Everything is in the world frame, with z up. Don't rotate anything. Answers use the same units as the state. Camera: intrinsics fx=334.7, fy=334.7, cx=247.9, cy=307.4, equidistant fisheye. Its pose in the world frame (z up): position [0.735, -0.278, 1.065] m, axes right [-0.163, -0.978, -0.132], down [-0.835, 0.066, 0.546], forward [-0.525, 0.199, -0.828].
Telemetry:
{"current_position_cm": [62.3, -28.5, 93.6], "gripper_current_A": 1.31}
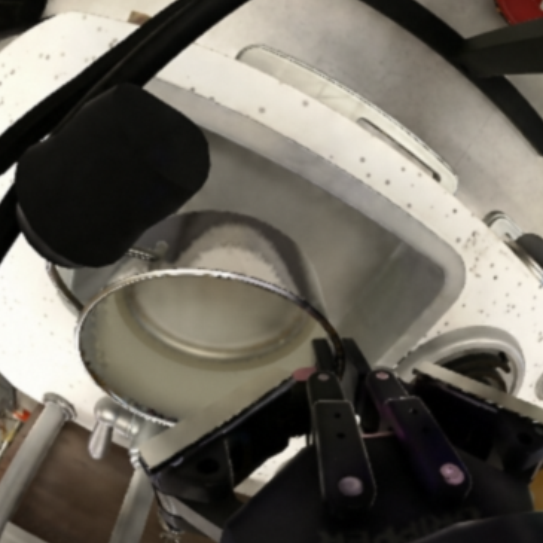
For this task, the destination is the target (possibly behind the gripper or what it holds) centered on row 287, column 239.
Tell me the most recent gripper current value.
1.31 A

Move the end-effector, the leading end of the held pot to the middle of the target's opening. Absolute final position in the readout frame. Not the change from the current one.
[61.8, -29.6, 92.4]
